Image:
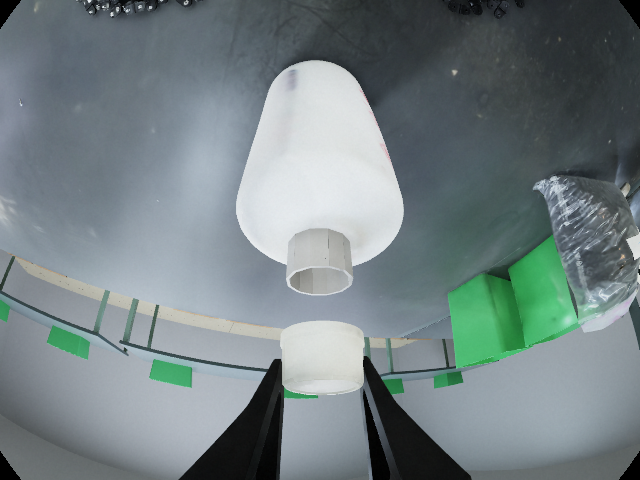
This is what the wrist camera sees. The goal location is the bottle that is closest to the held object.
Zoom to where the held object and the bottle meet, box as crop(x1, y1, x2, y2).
crop(220, 230, 400, 410)
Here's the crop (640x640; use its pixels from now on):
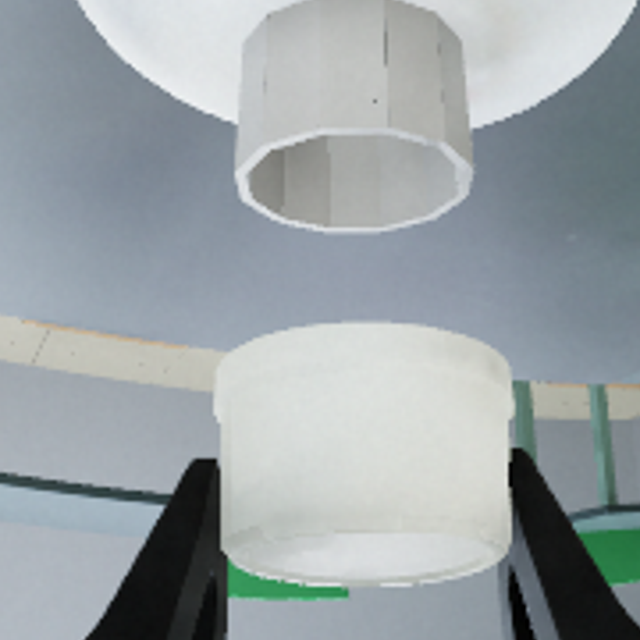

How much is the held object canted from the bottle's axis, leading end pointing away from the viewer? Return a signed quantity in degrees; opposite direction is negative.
10

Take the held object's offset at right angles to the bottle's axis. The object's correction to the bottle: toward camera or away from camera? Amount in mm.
Toward camera, 12.8 mm.
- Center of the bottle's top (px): [354, 185]
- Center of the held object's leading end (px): [363, 381]
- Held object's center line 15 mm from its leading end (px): [366, 483]
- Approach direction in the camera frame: [-0.01, -0.82, 0.58]
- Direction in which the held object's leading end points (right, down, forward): [-0.02, -0.71, 0.71]
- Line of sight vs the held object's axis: 66 degrees
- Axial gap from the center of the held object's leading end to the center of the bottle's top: 23.8 mm
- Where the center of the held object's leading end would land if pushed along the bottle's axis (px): [360, 223]
